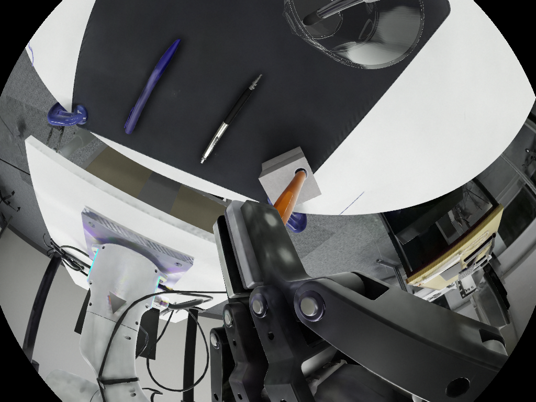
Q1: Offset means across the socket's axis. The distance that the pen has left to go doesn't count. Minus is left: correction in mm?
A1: -2.1 mm

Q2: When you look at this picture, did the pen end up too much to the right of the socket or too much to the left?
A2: right

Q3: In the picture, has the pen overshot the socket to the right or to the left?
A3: It has overshot to the right.

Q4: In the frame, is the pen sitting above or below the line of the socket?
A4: Above

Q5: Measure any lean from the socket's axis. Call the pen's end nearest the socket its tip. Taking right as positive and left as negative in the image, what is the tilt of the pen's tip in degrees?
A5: 12°

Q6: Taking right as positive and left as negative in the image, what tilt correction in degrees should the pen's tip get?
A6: -12°

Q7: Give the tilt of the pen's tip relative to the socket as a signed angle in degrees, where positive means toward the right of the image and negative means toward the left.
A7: +12°
